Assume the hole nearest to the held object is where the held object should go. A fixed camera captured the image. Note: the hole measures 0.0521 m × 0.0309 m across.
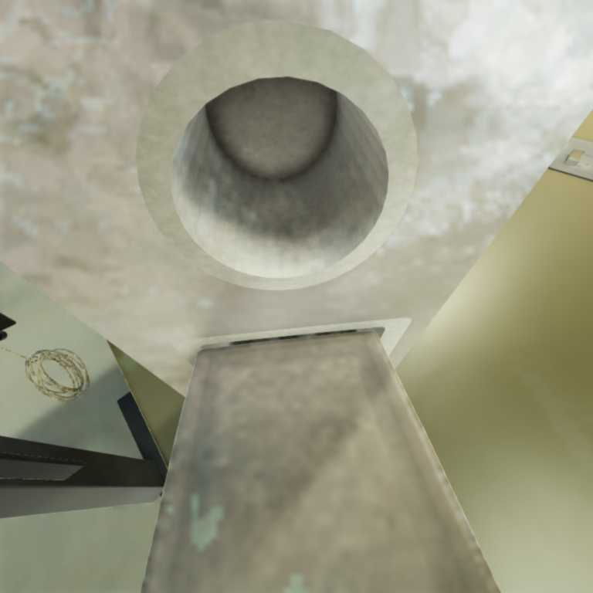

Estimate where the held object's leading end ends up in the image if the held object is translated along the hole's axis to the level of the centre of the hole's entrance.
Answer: [290, 356]
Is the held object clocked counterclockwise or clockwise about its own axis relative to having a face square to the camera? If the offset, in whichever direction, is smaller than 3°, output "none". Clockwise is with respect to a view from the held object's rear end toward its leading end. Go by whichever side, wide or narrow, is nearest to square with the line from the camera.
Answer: none
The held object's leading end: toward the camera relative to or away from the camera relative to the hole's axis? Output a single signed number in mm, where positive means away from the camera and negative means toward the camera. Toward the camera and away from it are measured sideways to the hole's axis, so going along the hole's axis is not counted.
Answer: -1.2
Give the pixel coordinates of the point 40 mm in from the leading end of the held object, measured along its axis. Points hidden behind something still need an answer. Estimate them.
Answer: [310, 544]
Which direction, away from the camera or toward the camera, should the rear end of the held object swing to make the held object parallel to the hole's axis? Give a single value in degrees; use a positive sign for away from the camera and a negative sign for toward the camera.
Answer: +13
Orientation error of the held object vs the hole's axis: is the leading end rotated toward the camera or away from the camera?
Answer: away
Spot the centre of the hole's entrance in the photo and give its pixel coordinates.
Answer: [295, 357]
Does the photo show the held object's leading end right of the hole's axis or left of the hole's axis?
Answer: left
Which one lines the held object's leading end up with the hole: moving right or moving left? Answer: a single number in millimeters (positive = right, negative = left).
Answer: +1.6
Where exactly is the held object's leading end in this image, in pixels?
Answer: [291, 366]
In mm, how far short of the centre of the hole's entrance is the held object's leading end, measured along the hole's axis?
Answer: 3.3 mm
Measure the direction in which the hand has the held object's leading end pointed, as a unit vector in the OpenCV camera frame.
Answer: [-0.11, -0.64, 0.76]
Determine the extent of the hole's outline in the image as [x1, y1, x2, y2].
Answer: [198, 325, 387, 382]
